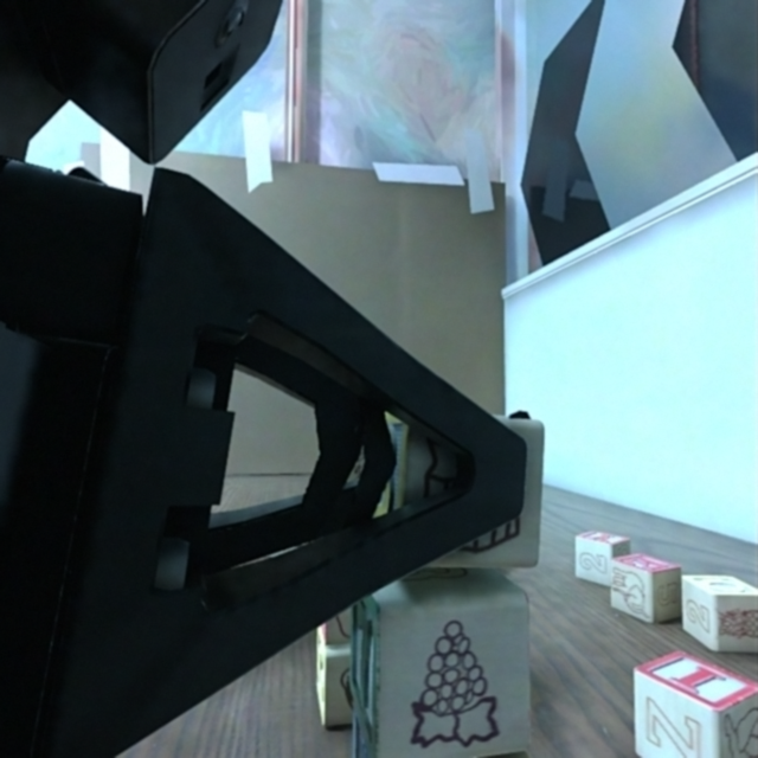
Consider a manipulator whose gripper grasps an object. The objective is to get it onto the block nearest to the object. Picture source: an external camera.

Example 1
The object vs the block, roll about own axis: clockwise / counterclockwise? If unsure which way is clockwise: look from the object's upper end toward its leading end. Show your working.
Across its leading end, its midline runs from (375, 549) to (501, 552)
Matched to the block, that would run from (374, 548) to (503, 553)
So it's rolled about 3° counterclockwise
Answer: counterclockwise
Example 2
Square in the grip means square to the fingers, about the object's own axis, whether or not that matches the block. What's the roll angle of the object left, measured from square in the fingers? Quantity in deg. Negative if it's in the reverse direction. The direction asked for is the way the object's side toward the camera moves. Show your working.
Across its leading end, its midline runs from (375, 549) to (501, 552)
Square in the fingers, that would run from (378, 551) to (496, 549)
So it's rolled about 8° left
Answer: 8
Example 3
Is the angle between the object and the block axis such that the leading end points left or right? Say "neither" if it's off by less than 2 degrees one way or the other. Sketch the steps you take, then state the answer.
Leading end at (440, 550)
20 mm back along its center line: (447, 459)
If it were straight, that would be at (440, 459)
The difference has a component of 6.3 px right
At about 4.53 px/mm, that's 6.3 / 4.53 = 1.4 mm
Its upper end leans asin(1.4 / 20) = 4° that way, so its leading end points left
Answer: left
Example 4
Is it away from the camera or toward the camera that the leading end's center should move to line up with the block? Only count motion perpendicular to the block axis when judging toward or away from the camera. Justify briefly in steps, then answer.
Leading end at (440, 550), block at (431, 572)
Gap along the axis ≈ 4.3 mm
Pushed straight on, it lands at (440, 570)
Its miss has a component of 2.1 px away from the camera
Scale that way ≈ 1.48 px/mm
Offset = 2.1 / 1.48 = 1.4 mm
Answer: toward
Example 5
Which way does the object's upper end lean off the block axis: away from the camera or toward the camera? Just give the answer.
away
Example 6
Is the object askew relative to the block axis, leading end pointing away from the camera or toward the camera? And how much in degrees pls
toward, 3 degrees
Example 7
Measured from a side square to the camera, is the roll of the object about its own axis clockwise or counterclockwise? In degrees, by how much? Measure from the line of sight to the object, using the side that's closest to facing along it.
counterclockwise, 23 degrees
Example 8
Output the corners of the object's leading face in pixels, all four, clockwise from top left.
(359, 534), (472, 537), (538, 571), (395, 569)
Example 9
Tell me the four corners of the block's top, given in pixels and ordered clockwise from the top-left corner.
(350, 556), (471, 550), (529, 591), (376, 603)
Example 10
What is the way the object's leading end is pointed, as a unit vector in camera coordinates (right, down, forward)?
[-0.08, 0.99, -0.10]
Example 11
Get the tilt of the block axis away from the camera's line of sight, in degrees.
72 degrees
